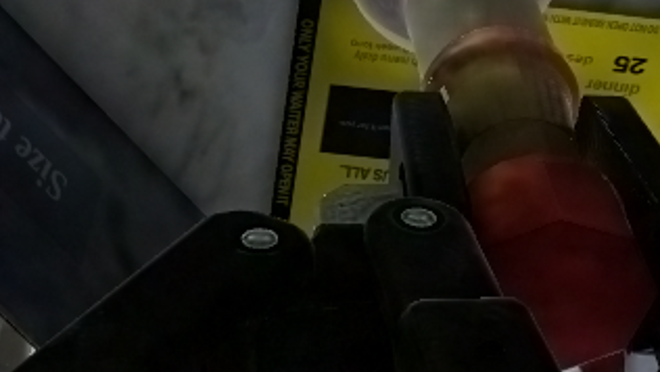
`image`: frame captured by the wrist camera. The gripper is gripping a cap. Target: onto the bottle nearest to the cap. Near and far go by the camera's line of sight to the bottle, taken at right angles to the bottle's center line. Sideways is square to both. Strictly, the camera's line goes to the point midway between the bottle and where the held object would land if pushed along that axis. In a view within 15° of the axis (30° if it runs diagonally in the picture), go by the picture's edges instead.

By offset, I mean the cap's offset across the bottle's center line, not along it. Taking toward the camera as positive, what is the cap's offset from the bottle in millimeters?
4.6 mm
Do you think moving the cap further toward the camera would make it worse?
Yes
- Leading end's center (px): (535, 228)
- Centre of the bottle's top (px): (519, 168)
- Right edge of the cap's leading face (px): (624, 204)
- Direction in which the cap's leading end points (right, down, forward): [0.04, -0.48, 0.88]
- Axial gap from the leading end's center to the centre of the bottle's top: 20.6 mm
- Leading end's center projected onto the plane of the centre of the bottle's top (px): (509, 145)
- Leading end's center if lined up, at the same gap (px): (546, 253)
